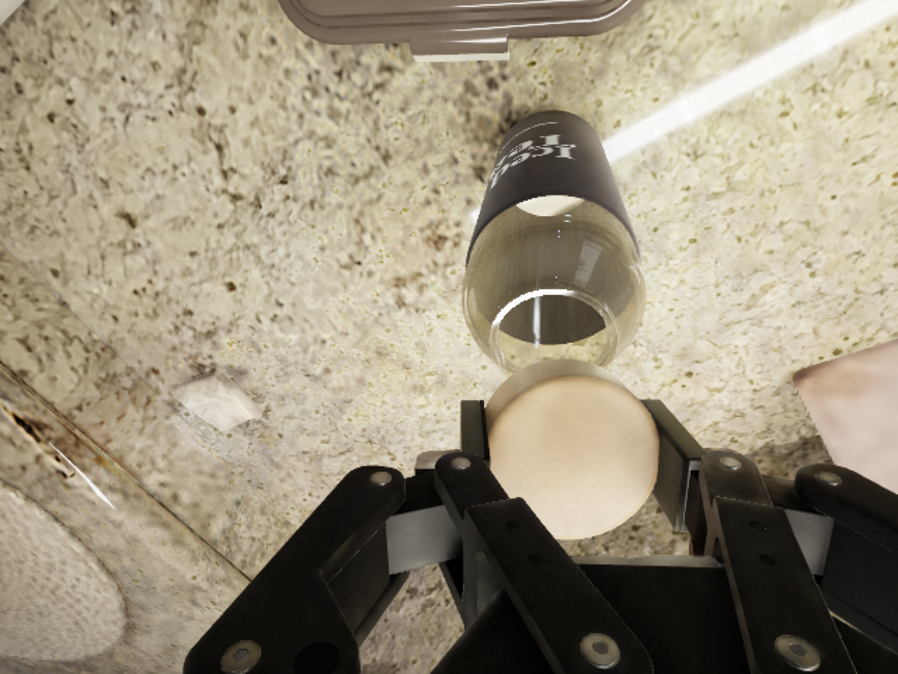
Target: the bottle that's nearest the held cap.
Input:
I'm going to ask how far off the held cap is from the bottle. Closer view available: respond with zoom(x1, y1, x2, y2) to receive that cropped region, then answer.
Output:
zoom(410, 220, 770, 580)
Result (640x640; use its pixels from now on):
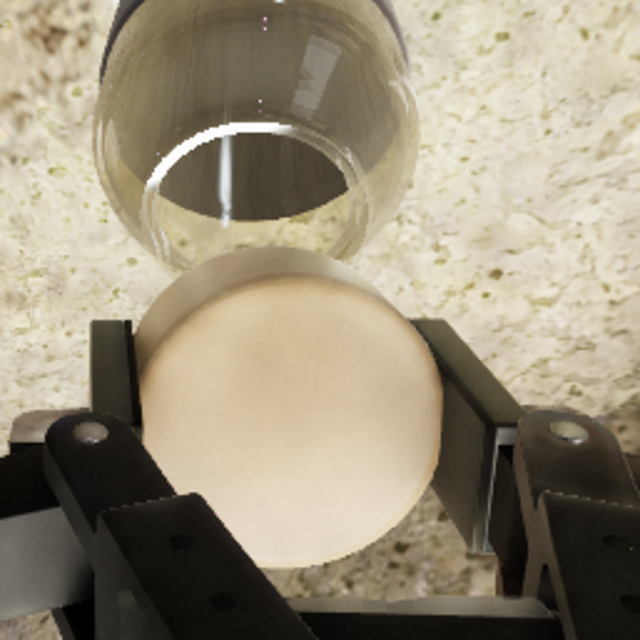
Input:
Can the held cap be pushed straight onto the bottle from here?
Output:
No. Swing the held cap's tail end 10° left and 19° away from the camera, pivoting on its leading end. Shift the held cap 1.6 mm left and 20.8 mm towards the camera. Then push it straight on.
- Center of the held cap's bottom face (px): (264, 377)
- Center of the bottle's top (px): (251, 220)
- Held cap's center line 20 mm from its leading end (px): (287, 428)
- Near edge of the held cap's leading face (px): (252, 242)
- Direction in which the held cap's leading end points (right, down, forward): [0.02, -0.22, 0.97]
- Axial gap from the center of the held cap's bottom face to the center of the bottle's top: 19.1 mm
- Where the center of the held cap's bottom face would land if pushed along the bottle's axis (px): (262, 310)
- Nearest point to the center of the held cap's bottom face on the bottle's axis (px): (252, 284)
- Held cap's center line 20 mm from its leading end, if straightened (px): (266, 464)
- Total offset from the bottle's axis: 20.9 mm
